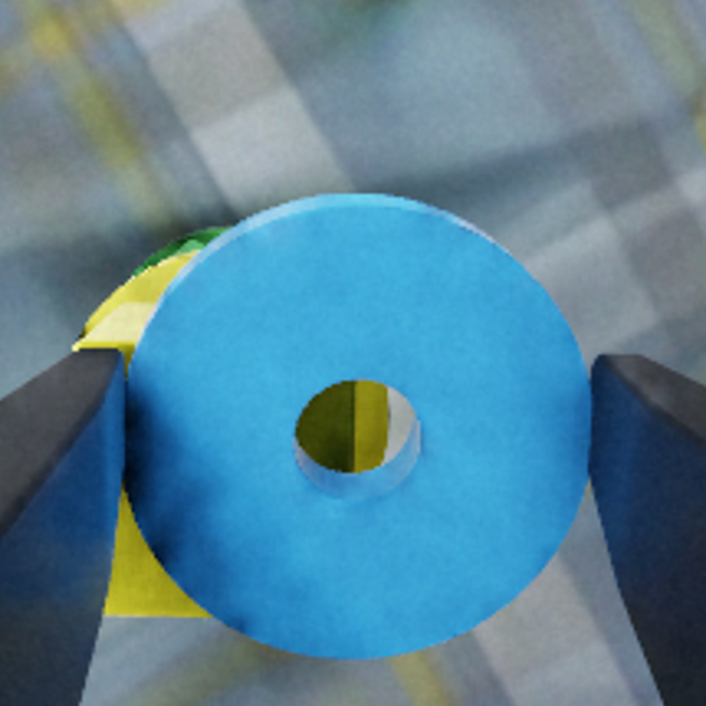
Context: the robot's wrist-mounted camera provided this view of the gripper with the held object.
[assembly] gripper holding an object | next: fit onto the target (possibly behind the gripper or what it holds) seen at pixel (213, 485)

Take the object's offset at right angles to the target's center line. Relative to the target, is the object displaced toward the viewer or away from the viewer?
Toward the viewer

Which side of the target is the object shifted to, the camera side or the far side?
The camera side, 11.3 mm.

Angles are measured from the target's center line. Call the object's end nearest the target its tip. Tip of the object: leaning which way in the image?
Left

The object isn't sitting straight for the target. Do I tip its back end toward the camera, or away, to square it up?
Toward

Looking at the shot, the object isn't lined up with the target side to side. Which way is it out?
Right

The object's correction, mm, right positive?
-13.2 mm

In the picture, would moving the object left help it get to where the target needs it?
Yes
